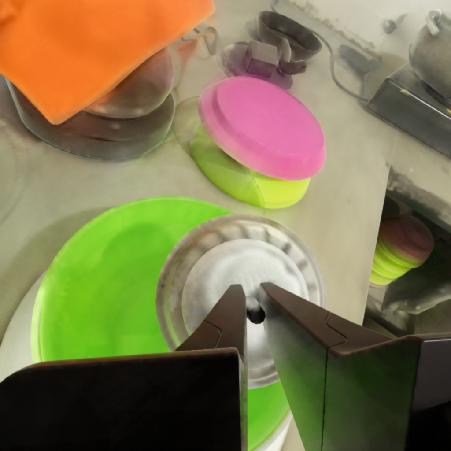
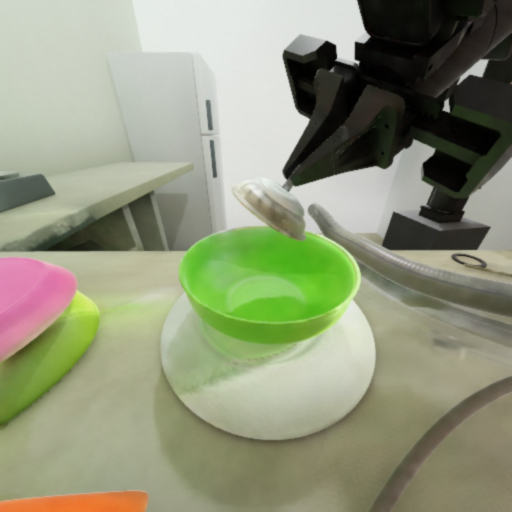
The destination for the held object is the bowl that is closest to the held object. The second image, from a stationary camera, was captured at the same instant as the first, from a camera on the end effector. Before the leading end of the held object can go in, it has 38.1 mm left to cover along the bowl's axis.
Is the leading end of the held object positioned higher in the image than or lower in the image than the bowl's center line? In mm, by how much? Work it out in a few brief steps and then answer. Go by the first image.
Leading end at [242, 297], bowl at [192, 302]
Gap along the axis ≈ 38.1 mm
Pushed straight in, it lands at [216, 321]
Its miss has a component of 15.9 px down in the image
Scale that way ≈ 1.69 px/mm
Offset = 15.9 / 1.69 = 9.4 mm
=> Lower, 9.4 mm
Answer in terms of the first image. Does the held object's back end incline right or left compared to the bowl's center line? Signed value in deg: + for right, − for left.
-15
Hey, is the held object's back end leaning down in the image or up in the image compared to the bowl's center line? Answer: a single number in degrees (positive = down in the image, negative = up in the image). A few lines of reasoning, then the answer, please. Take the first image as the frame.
Leading end at [242, 297]
30 mm back along its center line: [250, 307]
If it were straight, that would be at [271, 270]
The difference has a component of 35.0 px down in the image
At about 2.4 px/mm, that's 35.0 / 2.4 = 14.6 mm
Its back end leans asin(14.6 / 30) = 29° that way, so its leading end points up in the image
=> +29
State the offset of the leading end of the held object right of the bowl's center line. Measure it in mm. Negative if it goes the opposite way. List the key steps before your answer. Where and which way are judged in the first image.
Leading end at [242, 297], bowl at [192, 302]
Gap along the axis ≈ 38.1 mm
Pushed straight in, it lands at [216, 321]
Its miss has a component of 24.8 px right
Scale that way ≈ 1.66 px/mm
Offset = 24.8 / 1.66 = 14.9 mm
=> +14.9
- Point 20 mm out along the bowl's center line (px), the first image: [202, 289]
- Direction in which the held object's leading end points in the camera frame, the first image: [-0.05, 0.12, 0.99]
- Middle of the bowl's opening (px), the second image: [268, 257]
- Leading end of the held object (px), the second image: [269, 212]
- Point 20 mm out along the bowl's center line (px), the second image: [268, 238]
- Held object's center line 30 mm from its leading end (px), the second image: [289, 183]
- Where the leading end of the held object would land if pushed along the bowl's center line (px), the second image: [268, 248]
